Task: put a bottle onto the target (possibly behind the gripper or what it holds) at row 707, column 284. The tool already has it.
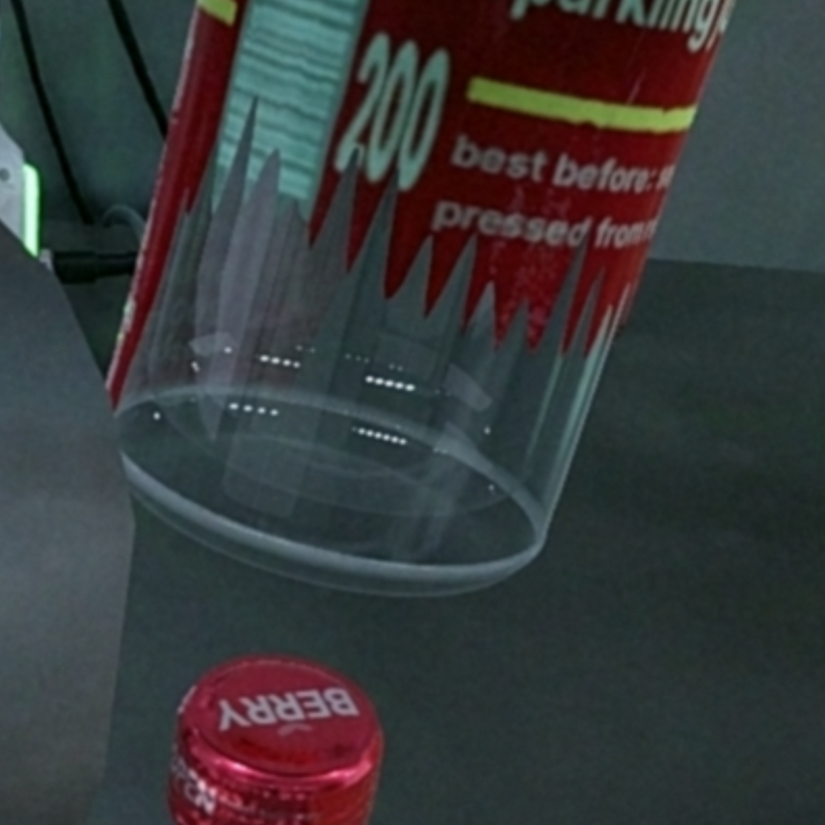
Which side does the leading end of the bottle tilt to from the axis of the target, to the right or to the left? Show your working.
Leading end at [313, 505]
50 mm back along its center line: [440, 65]
If it were straight, that would be at [394, 76]
The difference has a component of 43.8 px to the right
At about 9.88 px/mm, that's 43.8 / 9.88 = 4.4 mm
Its top leans asin(4.4 / 50) = 5° that way, so its leading end points to the left
=> Left

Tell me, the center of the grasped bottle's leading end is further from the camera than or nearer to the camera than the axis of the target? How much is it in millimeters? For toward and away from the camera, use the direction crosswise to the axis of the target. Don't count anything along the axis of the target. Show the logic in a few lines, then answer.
Leading end at [313, 505], target at [284, 707]
Gap along the axis ≈ 32.2 mm
Pushed straight on, it lands at [273, 715]
Its miss has a component of 10.1 px nearer to the camera
Scale that way ≈ 4.65 px/mm
Offset = 10.1 / 4.65 = 2.2 mm
=> Nearer, 2.2 mm

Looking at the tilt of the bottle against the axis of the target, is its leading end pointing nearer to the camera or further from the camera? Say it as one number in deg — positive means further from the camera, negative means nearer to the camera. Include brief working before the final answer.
If it were straight, the bottle would be seen about 59° from end-on
It's seen about 69° from end-on
Its top leans 69 - 59 = 10° further from the camera, so its leading end points nearer to the camera
=> -10
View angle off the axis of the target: 52°
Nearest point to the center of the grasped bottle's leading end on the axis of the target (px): [325, 498]
